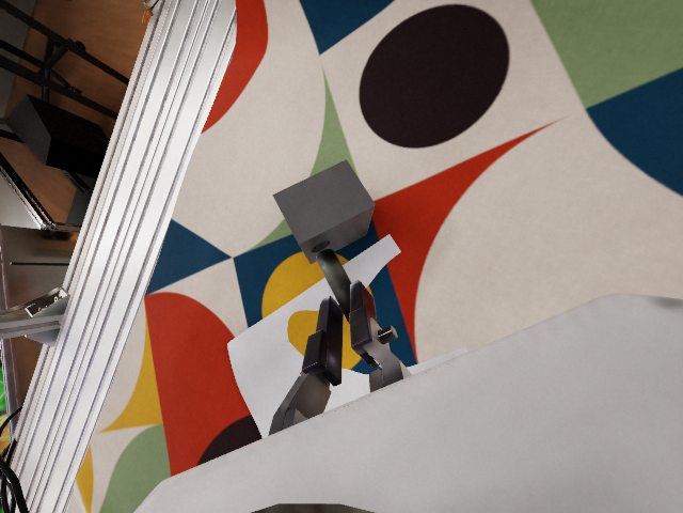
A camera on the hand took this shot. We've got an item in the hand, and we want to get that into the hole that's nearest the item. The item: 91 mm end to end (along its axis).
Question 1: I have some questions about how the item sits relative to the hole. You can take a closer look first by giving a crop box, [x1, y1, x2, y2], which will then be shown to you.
[270, 210, 380, 320]
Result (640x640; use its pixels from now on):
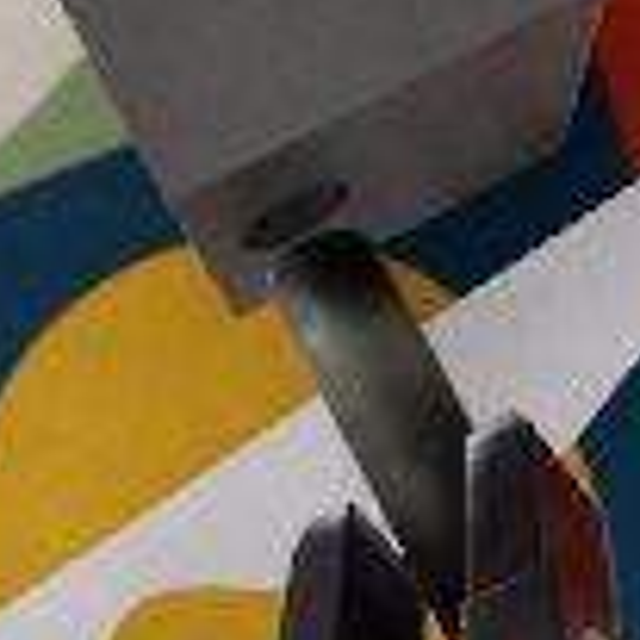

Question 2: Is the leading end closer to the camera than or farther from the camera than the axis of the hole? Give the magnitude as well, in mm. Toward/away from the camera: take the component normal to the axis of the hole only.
Unclear from this view: somewhere between 5.0 mm closer and 7.0 mm farther. I'd look again from closer, or from another side.

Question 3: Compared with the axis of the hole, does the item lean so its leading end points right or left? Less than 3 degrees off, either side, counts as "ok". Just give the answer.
ok

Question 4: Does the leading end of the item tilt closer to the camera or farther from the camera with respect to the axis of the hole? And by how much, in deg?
Closer, 2 degrees

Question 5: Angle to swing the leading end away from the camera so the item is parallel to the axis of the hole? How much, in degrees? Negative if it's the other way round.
2

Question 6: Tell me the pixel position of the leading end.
(307, 240)

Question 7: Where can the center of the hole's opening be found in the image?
(295, 217)

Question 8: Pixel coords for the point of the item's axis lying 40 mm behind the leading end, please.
(452, 515)

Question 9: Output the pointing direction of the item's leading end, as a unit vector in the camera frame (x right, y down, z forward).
[-0.47, -0.86, 0.20]

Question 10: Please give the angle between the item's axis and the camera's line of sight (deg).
75 degrees

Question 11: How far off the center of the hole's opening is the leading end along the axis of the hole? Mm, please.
3.0 mm

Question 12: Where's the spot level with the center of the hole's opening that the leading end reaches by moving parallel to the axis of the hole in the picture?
(296, 220)

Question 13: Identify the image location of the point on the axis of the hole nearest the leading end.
(306, 236)

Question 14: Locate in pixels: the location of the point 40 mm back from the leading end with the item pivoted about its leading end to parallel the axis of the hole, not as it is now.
(457, 512)
